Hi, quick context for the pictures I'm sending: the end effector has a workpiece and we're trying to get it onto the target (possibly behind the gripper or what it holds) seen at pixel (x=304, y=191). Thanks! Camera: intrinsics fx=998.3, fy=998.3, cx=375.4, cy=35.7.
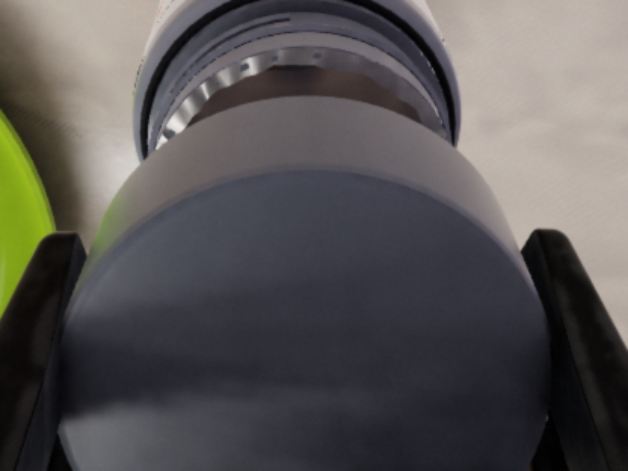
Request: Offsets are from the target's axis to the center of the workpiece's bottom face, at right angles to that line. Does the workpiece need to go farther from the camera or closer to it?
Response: Closer to the camera, by 2 mm.
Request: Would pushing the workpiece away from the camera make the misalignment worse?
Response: Yes
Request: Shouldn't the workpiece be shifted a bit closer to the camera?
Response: Yes
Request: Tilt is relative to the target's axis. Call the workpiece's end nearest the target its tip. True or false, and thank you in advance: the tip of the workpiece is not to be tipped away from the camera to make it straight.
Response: True
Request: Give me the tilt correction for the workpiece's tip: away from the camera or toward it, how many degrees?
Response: Toward the camera, 3°
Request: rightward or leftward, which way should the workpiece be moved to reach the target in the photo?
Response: rightward
